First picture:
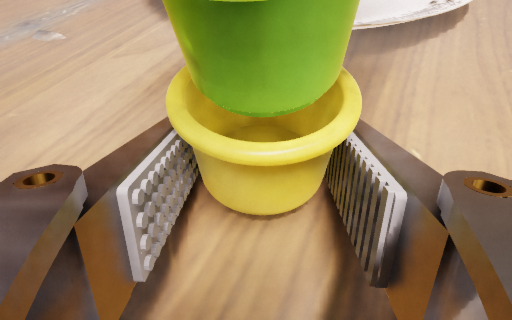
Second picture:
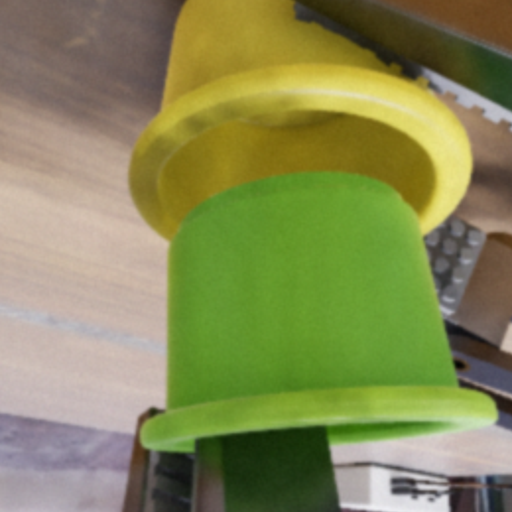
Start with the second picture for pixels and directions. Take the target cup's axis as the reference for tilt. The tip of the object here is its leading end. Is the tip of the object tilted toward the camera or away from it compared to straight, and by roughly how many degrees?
Toward the camera, 5°
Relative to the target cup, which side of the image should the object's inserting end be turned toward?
Right
